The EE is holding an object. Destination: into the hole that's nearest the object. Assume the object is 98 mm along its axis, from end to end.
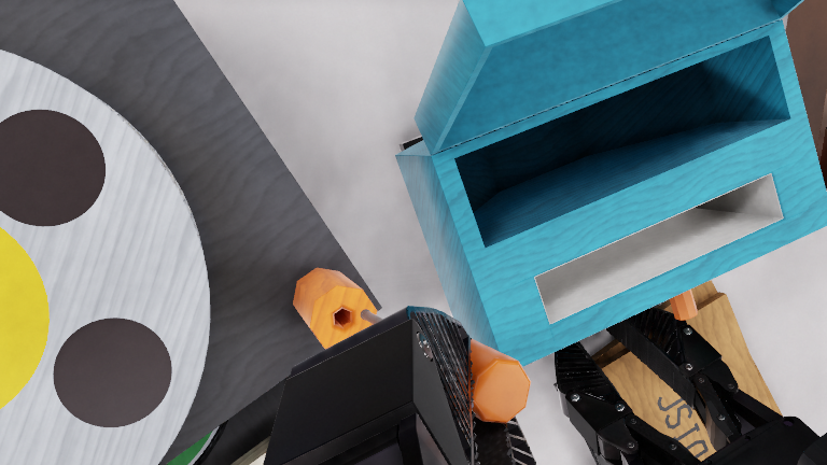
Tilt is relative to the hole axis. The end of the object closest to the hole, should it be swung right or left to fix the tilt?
It should be swung right.
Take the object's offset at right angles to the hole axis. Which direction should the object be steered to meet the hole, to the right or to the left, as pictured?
It should be steered to the left.
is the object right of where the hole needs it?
yes
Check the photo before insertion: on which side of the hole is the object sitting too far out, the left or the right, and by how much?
The right, 4.4 mm
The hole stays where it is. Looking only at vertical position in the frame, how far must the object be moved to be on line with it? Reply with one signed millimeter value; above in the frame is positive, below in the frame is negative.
-3.9 mm
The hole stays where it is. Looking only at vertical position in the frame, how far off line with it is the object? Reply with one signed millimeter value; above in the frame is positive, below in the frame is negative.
+3.9 mm
